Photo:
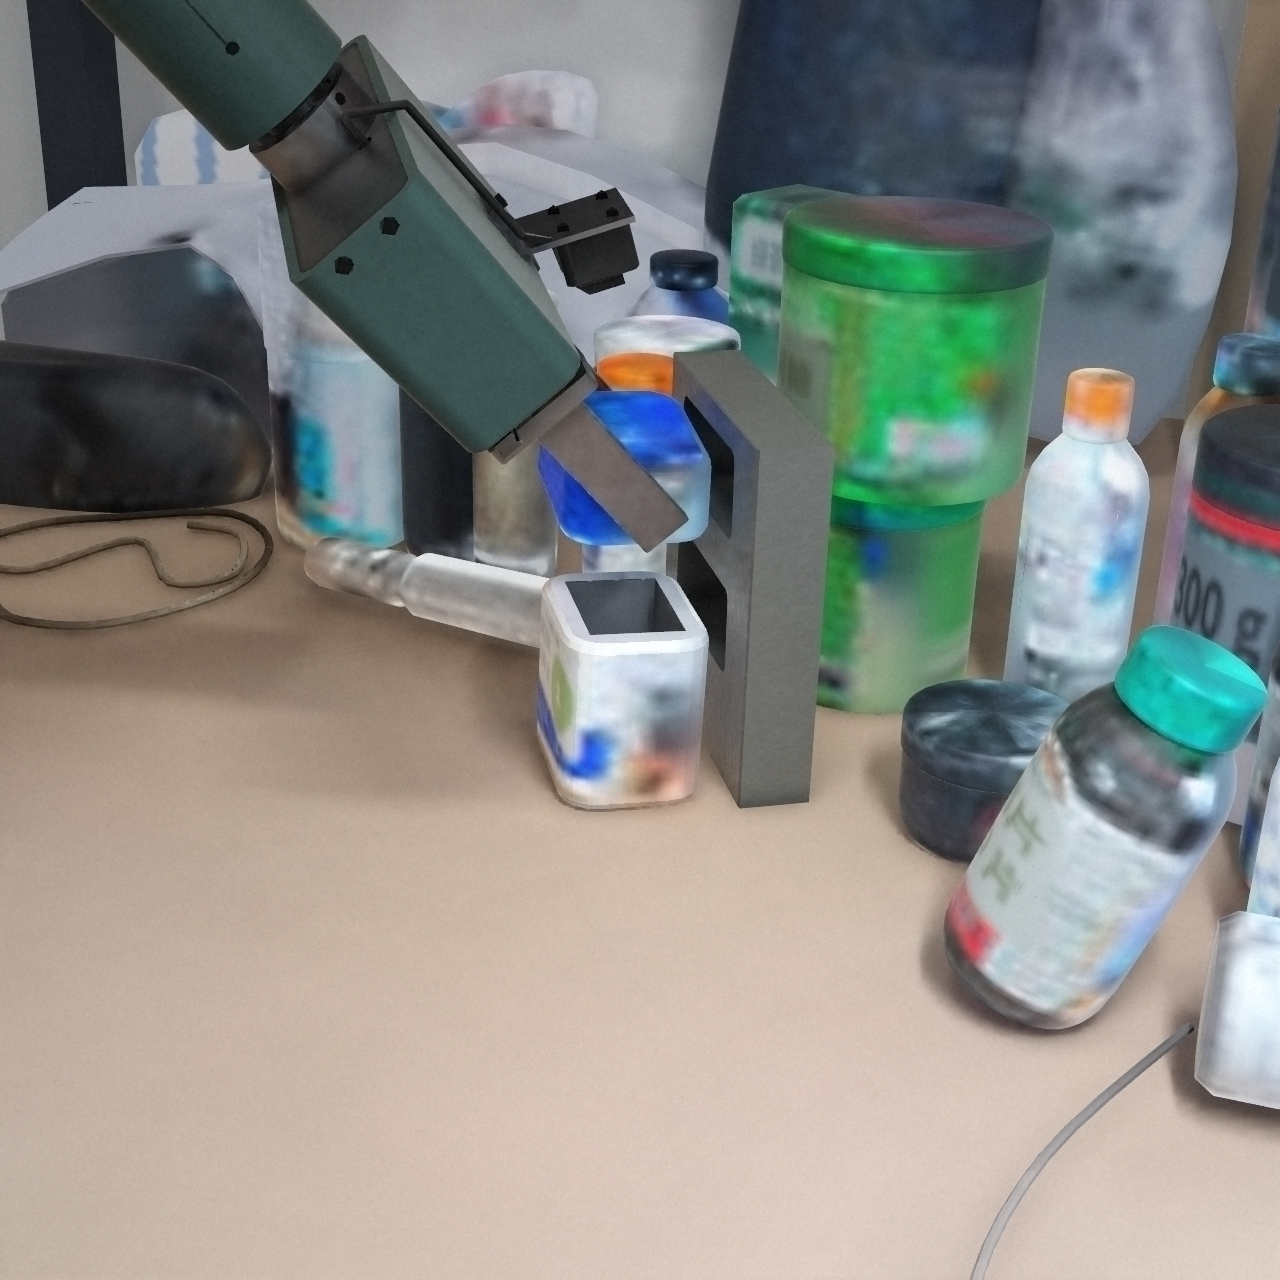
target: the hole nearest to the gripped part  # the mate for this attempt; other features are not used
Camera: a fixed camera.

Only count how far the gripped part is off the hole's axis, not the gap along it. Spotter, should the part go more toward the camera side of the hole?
Yes

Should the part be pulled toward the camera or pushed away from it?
pulled

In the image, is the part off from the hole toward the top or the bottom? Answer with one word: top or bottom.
top
